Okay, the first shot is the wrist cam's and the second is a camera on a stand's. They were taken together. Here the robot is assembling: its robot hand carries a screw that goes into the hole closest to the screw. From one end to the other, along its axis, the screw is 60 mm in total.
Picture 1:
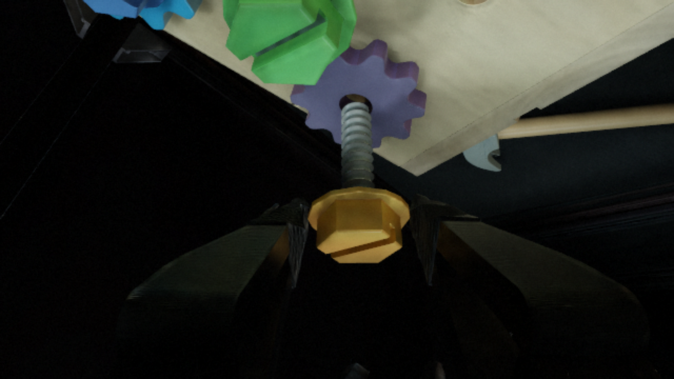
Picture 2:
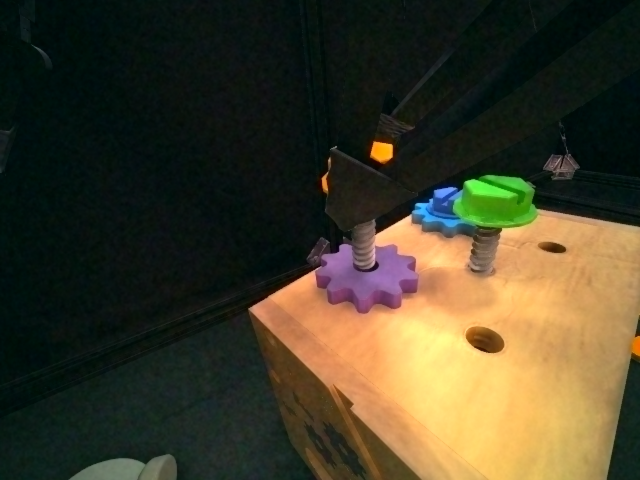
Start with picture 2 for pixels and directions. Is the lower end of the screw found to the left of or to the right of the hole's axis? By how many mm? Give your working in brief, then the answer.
Leading end at (364, 262), hole at (365, 264)
Gap along the axis ≈ 1.8 mm
Pushed straight in, it lands at (365, 265)
Its miss has a component of 0.9 px to the left
Scale that way ≈ 1.92 px/mm
Offset = 0.9 / 1.92 = 0.5 mm
Final answer: 0.5 mm left

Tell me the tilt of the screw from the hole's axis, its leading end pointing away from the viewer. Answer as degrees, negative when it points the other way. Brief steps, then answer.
If it were straight, the screw would be seen about 57° from end-on
It's seen about 46° from end-on
Its rear end leans 57 - 46 = 11° toward the viewer, so its leading end points away from the viewer
Final answer: 11

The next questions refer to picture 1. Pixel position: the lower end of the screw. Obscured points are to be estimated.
(355, 110)

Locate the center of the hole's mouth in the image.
(355, 106)

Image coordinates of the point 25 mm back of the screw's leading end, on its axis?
(356, 161)

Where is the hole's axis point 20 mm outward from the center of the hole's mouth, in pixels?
(346, 145)

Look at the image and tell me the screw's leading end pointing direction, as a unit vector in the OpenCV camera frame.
[0.01, -0.84, 0.55]

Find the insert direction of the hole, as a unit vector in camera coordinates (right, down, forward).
[0.19, -0.84, 0.51]

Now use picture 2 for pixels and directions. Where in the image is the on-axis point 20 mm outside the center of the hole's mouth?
(364, 231)

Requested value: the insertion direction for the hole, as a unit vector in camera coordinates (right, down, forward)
[0.10, 0.88, 0.46]

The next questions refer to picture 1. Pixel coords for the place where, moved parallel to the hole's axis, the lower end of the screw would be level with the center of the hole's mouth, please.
(356, 107)

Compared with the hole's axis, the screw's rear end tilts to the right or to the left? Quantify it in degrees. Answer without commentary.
10 degrees right

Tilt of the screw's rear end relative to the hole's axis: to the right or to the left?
Right
